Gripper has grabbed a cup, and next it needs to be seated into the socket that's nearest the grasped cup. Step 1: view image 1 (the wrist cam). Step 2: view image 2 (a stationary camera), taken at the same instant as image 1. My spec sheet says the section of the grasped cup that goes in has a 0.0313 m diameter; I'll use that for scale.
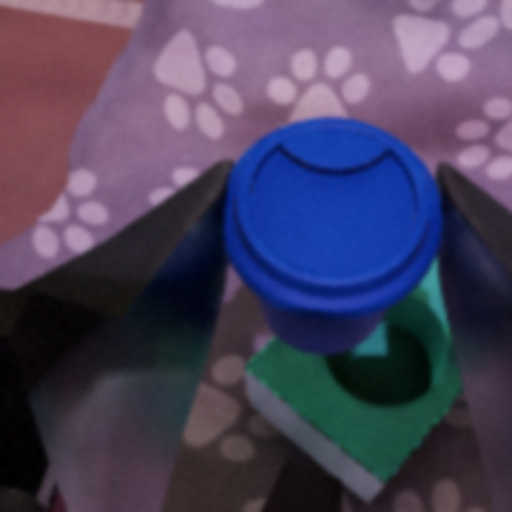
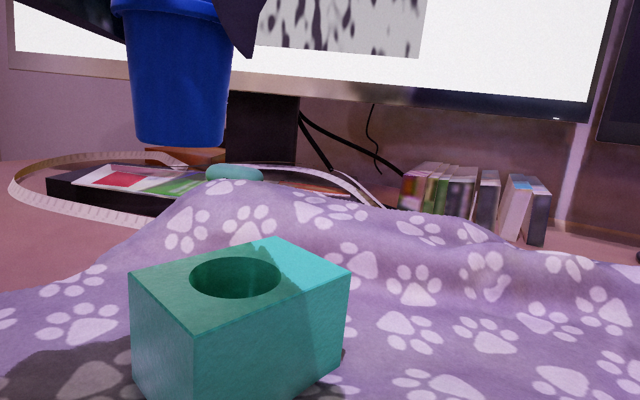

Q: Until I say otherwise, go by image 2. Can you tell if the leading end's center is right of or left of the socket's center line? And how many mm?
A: left, 19.8 mm

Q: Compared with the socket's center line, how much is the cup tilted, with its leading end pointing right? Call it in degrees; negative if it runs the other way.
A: -0.4

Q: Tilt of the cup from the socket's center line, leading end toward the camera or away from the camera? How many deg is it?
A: toward, 0.8°
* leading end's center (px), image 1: (322, 297)
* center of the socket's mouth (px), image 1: (386, 346)
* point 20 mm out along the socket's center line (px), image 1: (395, 322)
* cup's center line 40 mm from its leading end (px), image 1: (332, 209)
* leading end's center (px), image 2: (181, 142)
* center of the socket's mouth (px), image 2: (236, 275)
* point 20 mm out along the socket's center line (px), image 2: (238, 225)
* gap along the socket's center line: 48.9 mm
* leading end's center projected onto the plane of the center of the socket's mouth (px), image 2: (181, 274)
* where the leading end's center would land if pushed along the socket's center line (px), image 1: (315, 361)
